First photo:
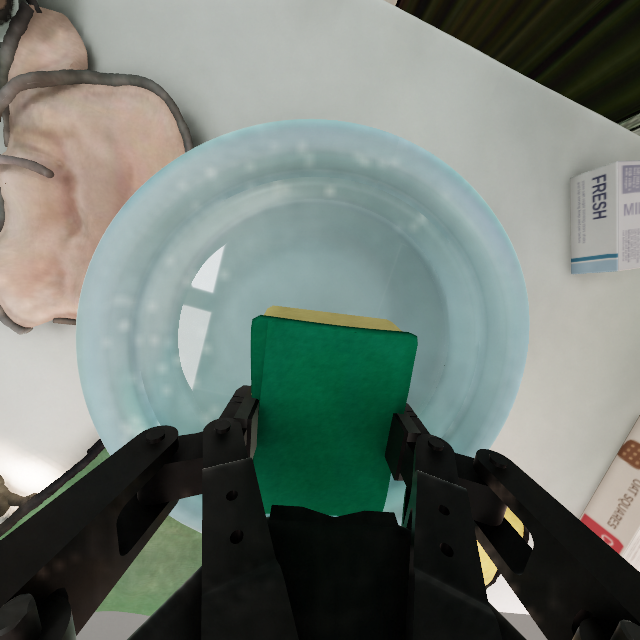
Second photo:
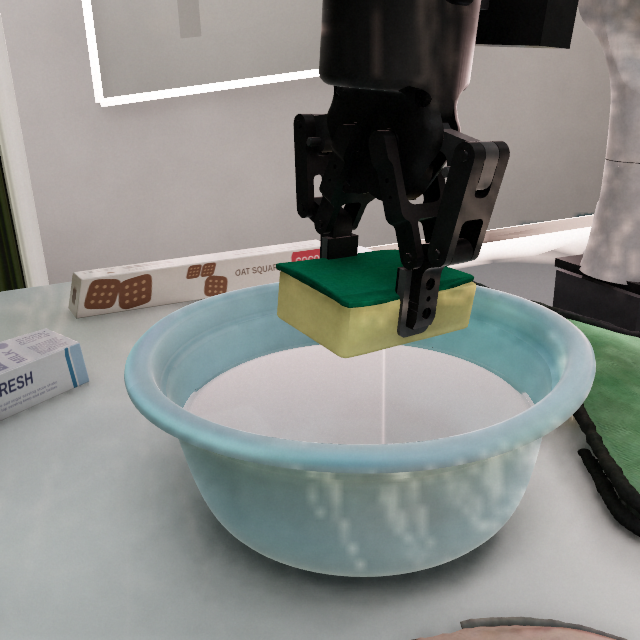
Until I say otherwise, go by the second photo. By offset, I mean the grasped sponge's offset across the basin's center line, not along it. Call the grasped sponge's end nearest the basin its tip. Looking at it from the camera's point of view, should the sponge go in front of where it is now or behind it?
front
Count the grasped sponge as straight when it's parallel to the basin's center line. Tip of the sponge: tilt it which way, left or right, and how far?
7° to the right
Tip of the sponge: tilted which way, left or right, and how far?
7° to the left
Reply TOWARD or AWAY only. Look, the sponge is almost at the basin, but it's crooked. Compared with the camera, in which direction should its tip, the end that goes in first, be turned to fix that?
TOWARD
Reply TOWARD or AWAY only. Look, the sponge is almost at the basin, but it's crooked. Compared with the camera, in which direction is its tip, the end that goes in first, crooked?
AWAY
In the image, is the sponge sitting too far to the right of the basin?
Yes
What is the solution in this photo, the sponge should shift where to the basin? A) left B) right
A
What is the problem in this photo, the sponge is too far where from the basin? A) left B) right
B
